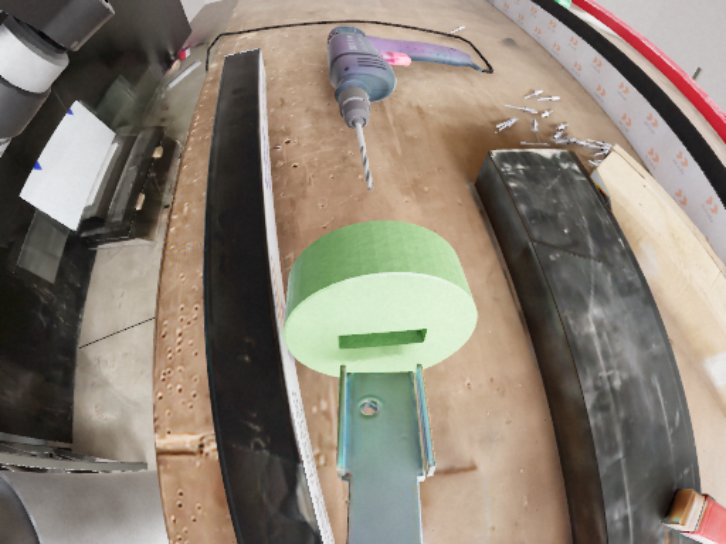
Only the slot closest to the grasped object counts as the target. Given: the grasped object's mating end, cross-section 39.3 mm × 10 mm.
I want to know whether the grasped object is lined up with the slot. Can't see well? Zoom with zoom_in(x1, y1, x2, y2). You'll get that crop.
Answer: zoom_in(210, 214, 540, 544)
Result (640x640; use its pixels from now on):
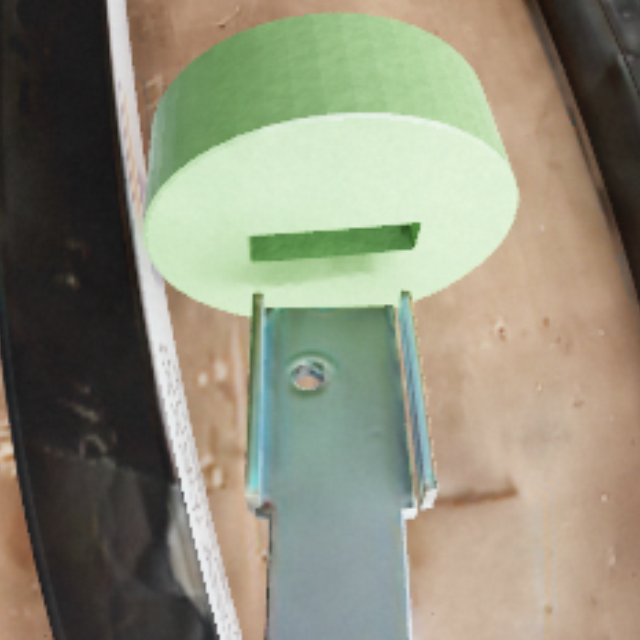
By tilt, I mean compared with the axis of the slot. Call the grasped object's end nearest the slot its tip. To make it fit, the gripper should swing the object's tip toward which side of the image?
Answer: Left
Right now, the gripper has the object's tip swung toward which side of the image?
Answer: Right
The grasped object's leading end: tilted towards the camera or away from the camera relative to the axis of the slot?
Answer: Away
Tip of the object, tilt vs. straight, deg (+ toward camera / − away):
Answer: -14°
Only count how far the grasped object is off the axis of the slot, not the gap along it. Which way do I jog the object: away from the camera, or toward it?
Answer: toward
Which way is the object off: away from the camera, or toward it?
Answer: away
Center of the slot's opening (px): [334, 243]
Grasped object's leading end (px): [330, 301]
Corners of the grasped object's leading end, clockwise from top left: [251, 290], [409, 285], [406, 310], [255, 315]
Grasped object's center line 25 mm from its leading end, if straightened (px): [341, 395]
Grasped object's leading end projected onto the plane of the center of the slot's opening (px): [326, 267]
